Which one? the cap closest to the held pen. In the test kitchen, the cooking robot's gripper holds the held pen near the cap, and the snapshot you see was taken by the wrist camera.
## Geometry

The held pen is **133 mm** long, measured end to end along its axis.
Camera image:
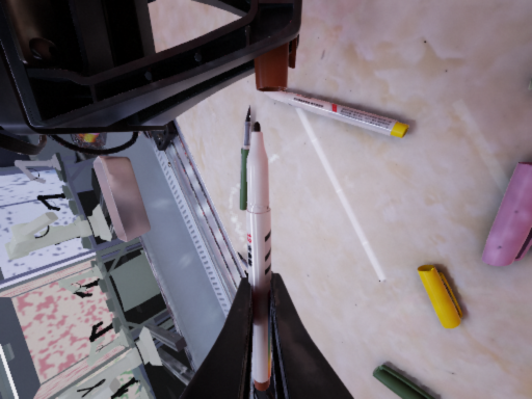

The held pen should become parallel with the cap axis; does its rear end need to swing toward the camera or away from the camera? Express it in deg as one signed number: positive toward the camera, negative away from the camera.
-2
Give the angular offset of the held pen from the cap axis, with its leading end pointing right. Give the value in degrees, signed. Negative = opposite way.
1
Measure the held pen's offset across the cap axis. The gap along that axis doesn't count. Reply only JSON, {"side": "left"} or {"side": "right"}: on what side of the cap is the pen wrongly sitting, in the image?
{"side": "left"}
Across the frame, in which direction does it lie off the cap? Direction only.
left
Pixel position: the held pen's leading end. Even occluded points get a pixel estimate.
x=256, y=121
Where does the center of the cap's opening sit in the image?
x=271, y=89
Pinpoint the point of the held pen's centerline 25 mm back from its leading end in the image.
x=258, y=190
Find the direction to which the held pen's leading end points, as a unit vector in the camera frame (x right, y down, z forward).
[-0.01, -0.95, -0.30]
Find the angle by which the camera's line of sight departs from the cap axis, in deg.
82
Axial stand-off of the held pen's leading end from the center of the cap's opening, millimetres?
10 mm
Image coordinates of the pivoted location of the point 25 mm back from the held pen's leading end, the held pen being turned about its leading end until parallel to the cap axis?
x=259, y=189
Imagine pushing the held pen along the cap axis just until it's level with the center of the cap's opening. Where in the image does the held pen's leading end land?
x=255, y=88
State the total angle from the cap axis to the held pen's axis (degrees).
2
